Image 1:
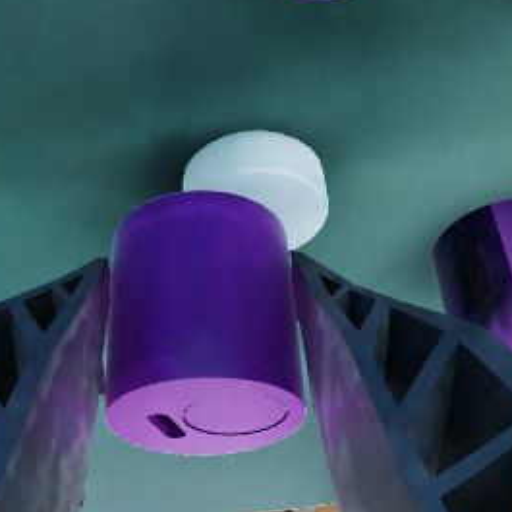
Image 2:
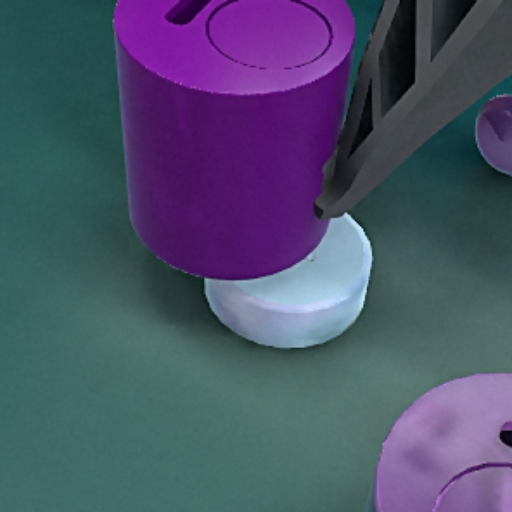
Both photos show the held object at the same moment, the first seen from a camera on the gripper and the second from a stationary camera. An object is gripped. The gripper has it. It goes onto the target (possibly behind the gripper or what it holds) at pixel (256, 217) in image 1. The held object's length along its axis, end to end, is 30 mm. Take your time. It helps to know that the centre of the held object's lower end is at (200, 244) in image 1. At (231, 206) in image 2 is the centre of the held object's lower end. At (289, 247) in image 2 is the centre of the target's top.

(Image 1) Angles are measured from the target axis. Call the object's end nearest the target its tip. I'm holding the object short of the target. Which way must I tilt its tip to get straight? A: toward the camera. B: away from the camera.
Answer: B

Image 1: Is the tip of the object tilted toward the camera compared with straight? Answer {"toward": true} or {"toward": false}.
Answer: {"toward": true}

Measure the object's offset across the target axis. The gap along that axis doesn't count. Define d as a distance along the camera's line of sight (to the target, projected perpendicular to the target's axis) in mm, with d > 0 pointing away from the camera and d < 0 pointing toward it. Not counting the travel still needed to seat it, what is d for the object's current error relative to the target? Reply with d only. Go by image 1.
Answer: 2.3

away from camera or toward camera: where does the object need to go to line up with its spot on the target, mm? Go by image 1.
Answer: toward camera, 2.3 mm

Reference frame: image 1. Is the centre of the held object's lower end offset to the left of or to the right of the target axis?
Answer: Left

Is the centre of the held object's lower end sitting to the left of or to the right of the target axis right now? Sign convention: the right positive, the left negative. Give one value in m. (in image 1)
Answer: -0.0090
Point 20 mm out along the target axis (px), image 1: (265, 325)
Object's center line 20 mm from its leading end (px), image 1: (203, 357)
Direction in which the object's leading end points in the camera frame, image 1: [-0.04, -0.65, 0.76]
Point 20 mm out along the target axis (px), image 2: (303, 134)
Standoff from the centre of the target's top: 0.0031 m
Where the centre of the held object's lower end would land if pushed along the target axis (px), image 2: (230, 222)
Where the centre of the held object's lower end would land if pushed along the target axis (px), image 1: (200, 228)

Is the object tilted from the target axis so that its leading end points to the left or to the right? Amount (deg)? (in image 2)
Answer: Right, 1 degree
